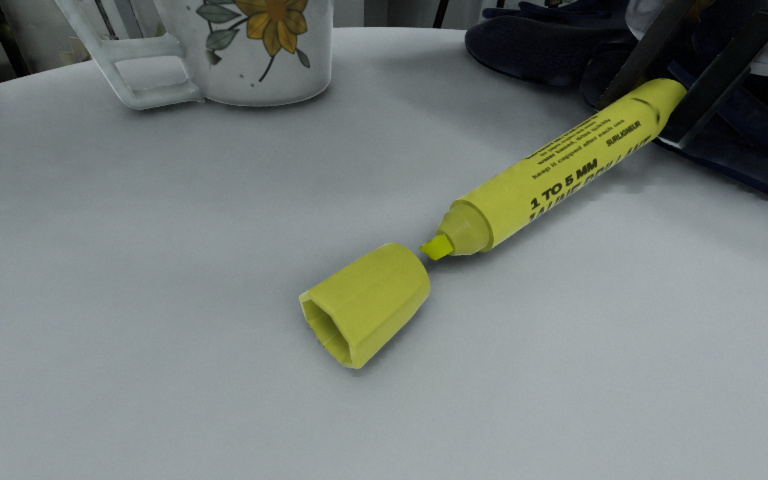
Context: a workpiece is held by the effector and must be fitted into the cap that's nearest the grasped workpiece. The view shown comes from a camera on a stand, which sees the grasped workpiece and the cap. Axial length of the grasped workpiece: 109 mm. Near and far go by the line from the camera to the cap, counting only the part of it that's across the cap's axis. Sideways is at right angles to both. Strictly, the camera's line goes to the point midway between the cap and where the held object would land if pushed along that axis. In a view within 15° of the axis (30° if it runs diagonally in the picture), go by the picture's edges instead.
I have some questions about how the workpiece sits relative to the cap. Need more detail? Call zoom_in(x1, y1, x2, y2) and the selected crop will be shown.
zoom_in(350, 170, 530, 350)
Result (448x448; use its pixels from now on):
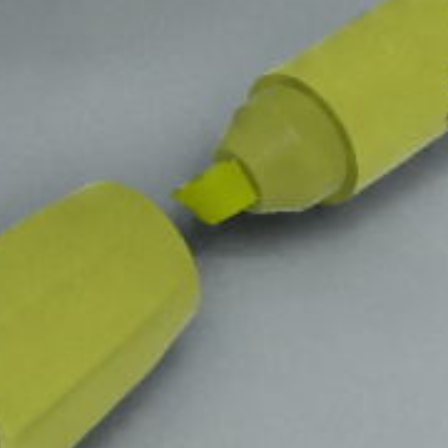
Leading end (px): [181, 210]
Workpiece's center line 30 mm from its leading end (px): [387, 77]
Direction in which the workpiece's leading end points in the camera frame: [-0.81, 0.48, -0.32]
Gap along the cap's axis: 7 mm
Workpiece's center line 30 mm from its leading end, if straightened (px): [338, 90]
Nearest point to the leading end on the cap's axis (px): [182, 216]
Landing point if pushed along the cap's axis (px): [133, 247]
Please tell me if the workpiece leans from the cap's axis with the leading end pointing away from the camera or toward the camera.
Away
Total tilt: 15°
